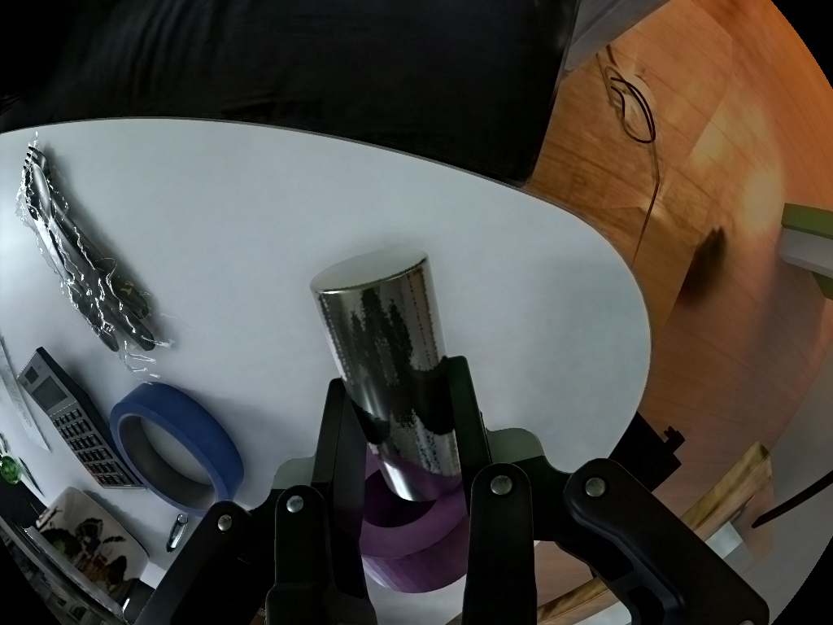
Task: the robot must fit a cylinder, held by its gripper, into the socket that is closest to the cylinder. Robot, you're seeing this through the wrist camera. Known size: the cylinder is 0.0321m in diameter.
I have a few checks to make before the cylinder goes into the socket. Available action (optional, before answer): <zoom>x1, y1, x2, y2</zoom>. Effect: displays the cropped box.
<zoom>120, 130, 590, 600</zoom>
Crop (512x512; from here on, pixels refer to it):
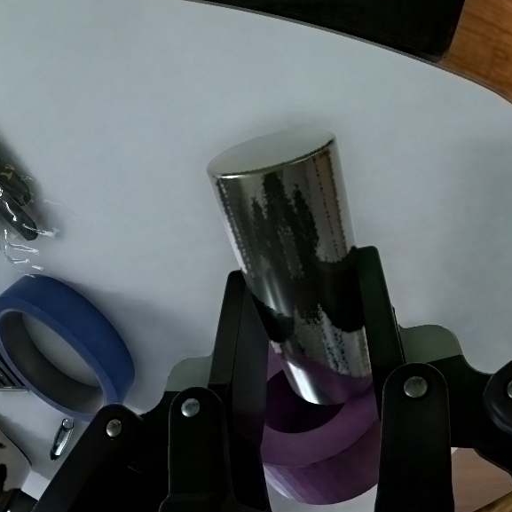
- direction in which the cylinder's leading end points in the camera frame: [0.20, 0.89, 0.41]
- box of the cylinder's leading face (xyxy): [288, 336, 377, 405]
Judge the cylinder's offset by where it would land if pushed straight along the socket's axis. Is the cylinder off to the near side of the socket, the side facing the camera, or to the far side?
far
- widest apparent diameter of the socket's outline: 96 px
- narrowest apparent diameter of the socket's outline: 67 px
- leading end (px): [332, 368]
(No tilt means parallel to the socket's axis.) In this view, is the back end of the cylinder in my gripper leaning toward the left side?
No
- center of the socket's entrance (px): [301, 394]
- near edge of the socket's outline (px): [316, 428]
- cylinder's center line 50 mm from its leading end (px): [299, 256]
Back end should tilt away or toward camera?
away
